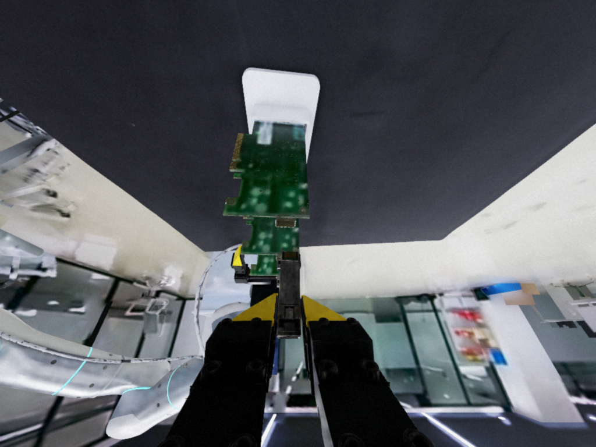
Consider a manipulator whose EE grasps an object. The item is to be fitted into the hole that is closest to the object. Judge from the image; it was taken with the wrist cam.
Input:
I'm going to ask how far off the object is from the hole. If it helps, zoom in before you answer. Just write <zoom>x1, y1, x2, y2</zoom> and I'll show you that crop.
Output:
<zoom>210, 190, 370, 350</zoom>
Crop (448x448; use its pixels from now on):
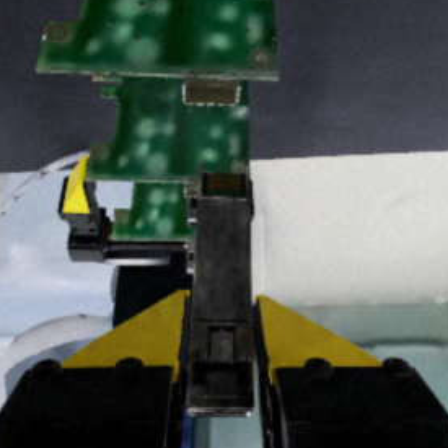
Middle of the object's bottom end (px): (224,169)
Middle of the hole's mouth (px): (211,94)
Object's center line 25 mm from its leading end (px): (222,261)
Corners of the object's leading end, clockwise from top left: (199,161), (250,163), (247,178), (198,176)
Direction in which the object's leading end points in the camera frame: [-0.01, -0.80, 0.60]
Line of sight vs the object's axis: 61.5 degrees
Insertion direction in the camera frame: [-0.02, -0.86, 0.52]
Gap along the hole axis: 17.7 mm
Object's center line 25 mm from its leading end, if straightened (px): (223,264)
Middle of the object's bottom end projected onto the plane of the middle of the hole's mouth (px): (224,112)

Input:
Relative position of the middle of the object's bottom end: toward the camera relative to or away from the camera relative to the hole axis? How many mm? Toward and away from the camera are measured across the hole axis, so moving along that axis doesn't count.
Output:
Away, 9.9 mm

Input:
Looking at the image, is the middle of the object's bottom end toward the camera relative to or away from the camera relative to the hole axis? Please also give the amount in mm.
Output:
Away, 9.9 mm

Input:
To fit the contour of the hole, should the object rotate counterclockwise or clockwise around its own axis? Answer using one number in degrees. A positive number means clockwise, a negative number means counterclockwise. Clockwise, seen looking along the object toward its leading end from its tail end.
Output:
-0.3

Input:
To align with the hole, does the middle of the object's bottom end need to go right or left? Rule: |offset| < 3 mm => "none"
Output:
Left

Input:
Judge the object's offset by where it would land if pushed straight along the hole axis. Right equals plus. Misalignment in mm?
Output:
3.7 mm

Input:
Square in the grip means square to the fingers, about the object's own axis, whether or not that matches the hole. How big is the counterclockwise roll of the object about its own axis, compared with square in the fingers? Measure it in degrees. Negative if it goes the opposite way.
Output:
-1.6

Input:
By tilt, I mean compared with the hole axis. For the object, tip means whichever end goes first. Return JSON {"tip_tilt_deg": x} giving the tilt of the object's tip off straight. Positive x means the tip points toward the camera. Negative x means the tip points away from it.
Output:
{"tip_tilt_deg": -5.5}

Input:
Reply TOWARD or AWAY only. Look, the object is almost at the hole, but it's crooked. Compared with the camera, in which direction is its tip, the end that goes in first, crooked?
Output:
AWAY
